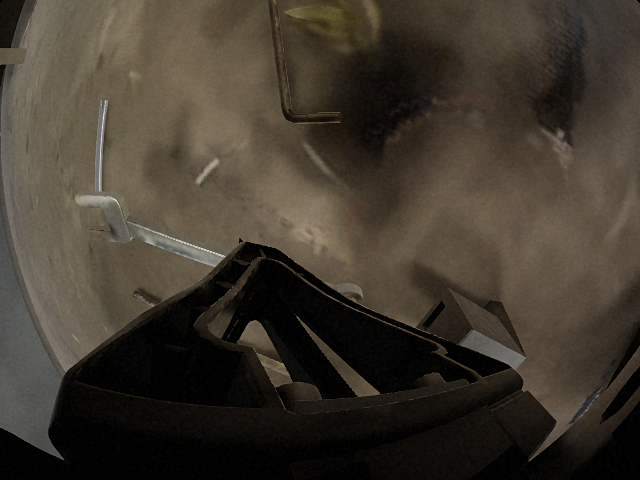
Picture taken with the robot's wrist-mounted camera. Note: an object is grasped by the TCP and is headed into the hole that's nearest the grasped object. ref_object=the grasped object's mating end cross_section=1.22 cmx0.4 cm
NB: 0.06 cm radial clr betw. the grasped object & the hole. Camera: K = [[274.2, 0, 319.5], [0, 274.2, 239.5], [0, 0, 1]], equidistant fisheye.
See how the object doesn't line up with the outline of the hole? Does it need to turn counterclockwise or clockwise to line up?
counterclockwise
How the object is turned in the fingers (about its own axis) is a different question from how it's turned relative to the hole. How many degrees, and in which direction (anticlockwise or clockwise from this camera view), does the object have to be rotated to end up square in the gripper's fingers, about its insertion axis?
16°, anticlockwise
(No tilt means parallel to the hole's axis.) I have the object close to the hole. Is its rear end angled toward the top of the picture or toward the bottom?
Bottom
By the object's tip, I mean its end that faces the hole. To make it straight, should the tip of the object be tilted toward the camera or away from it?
The tip should be tilted 14° toward the camera.
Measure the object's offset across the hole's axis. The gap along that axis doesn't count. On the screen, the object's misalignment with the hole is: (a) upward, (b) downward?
(b) downward
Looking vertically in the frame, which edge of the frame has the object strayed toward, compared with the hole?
The bottom edge
